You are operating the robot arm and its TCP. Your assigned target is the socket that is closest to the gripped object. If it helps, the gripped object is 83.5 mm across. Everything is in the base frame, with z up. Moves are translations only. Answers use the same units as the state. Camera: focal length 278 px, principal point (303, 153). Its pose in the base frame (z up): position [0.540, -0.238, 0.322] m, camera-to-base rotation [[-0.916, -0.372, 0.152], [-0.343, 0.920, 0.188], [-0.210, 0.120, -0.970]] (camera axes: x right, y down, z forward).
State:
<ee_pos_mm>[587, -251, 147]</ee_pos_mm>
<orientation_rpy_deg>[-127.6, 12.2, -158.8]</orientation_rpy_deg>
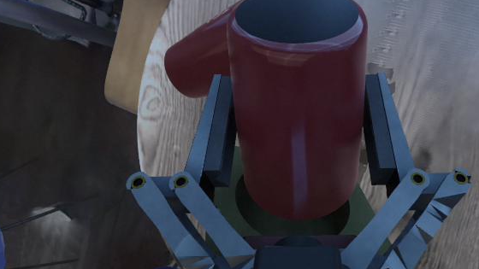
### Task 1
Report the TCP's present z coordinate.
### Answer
147 mm
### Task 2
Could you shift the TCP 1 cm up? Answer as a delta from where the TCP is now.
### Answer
[0, 0, 10]
